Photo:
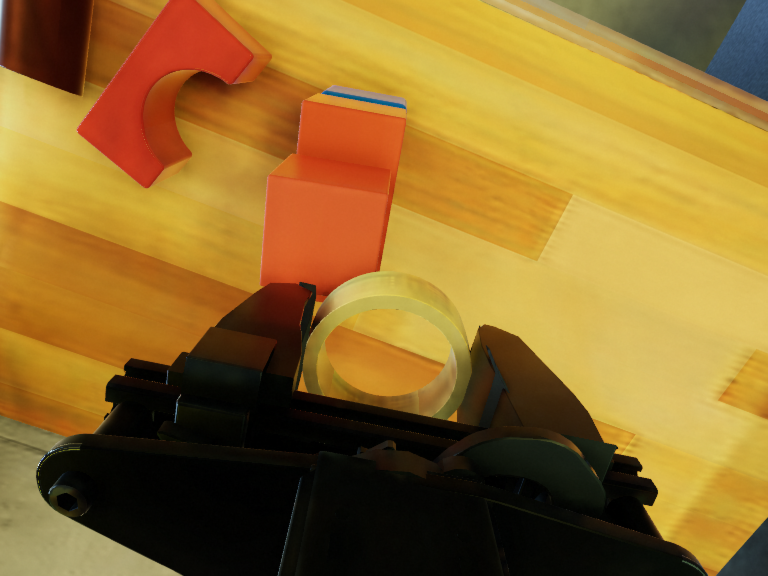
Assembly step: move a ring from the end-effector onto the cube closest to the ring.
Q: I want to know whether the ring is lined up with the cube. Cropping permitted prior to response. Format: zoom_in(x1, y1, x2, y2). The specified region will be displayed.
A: zoom_in(70, 90, 520, 540)
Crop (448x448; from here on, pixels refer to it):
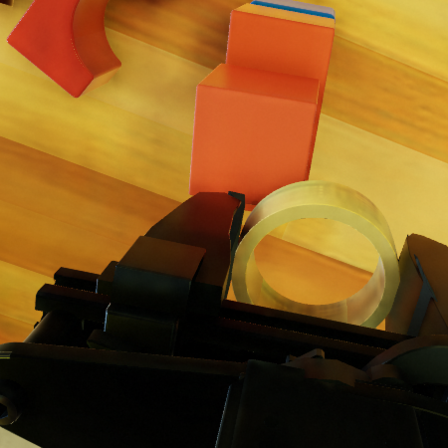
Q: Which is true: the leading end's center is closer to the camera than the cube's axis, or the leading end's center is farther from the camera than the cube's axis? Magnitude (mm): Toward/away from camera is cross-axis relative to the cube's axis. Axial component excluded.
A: Farther, 23.6 mm
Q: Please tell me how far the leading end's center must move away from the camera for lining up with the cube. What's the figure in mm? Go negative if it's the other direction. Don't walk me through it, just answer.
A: -23.6
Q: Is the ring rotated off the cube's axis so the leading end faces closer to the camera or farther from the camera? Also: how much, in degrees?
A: Closer, 1°
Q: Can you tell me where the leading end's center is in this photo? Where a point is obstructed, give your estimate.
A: (316, 251)
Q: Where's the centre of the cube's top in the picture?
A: (250, 152)
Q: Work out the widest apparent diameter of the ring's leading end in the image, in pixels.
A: 154 px
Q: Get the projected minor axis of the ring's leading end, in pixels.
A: 135 px
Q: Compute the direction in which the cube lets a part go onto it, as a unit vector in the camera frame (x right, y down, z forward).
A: [0.03, -0.38, 0.92]
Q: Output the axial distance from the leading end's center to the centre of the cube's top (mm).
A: 0.7 mm
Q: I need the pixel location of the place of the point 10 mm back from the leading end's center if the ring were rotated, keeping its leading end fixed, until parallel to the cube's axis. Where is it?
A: (315, 270)
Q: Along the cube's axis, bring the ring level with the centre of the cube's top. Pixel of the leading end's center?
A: (316, 250)
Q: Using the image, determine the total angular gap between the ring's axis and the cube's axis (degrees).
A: 1°
